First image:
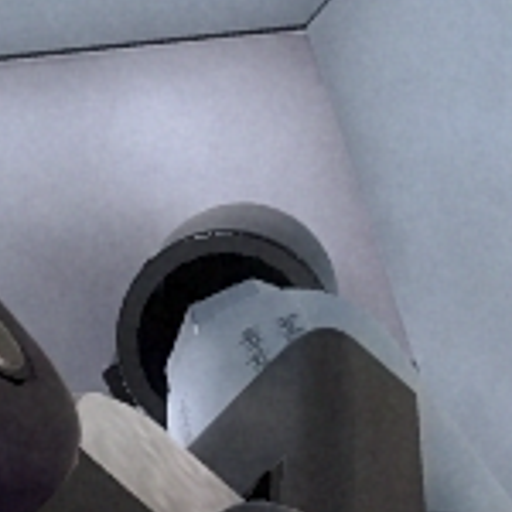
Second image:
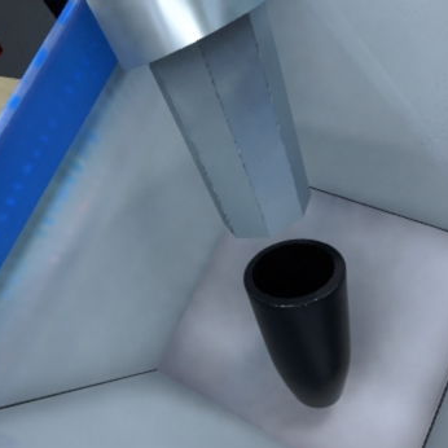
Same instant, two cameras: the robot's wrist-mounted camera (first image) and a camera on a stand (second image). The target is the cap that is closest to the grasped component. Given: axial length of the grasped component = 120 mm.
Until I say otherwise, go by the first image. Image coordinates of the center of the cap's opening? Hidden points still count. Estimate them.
(226, 340)

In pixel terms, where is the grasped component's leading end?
(253, 365)

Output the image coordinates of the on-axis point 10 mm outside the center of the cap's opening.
(219, 356)

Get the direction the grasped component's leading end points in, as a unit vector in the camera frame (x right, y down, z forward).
[-0.13, -0.07, 0.99]

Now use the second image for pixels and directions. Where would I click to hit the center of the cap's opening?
(291, 268)

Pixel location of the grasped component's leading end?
(265, 209)

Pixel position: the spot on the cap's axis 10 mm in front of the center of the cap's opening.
(283, 231)

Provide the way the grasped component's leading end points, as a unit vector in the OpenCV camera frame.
[0.38, 0.69, 0.62]

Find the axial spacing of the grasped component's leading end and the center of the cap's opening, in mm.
17.8 mm

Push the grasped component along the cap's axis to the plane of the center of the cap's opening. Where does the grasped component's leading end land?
(282, 279)

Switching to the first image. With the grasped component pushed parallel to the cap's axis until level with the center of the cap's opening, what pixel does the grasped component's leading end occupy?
(263, 336)

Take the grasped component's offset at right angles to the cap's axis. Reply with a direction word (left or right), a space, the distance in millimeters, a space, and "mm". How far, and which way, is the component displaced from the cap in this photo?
right 3.7 mm

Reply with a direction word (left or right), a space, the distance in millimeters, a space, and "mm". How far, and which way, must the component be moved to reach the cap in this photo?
left 3.7 mm

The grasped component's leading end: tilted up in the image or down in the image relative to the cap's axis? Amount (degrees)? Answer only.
0°

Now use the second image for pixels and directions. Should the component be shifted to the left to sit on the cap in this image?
No
